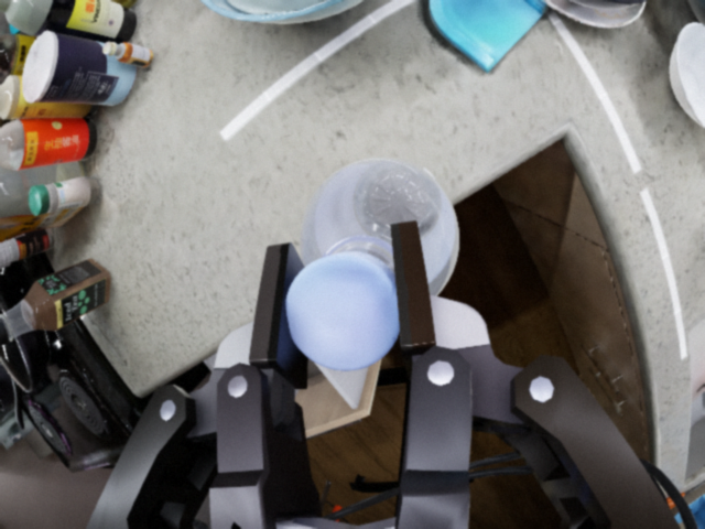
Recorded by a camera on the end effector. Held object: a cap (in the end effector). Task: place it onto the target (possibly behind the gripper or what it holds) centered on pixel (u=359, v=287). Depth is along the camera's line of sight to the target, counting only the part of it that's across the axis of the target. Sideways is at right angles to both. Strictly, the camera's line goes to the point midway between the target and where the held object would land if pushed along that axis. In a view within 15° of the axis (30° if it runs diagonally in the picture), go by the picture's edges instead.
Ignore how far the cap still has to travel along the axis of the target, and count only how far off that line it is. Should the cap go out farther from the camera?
No
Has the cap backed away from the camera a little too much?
Yes
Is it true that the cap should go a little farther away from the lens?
No
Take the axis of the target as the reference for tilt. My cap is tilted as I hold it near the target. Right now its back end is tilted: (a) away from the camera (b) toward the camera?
b
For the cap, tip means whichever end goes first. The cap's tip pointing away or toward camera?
away
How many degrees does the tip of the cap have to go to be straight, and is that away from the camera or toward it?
13.3°, toward the camera
